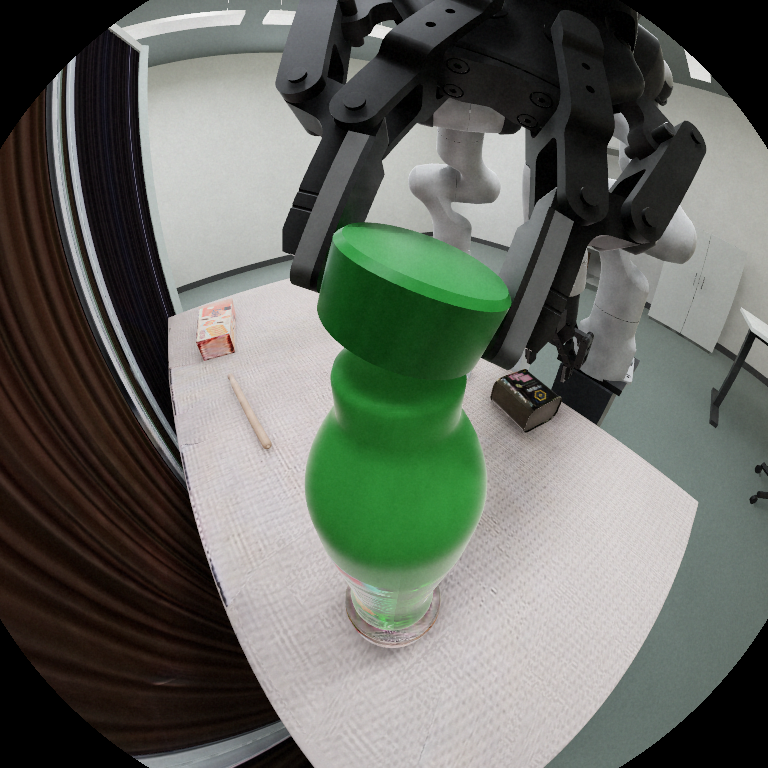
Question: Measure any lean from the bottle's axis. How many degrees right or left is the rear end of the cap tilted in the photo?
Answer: 18° right.
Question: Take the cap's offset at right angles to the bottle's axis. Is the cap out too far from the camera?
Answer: Yes
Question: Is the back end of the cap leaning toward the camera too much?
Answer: Yes
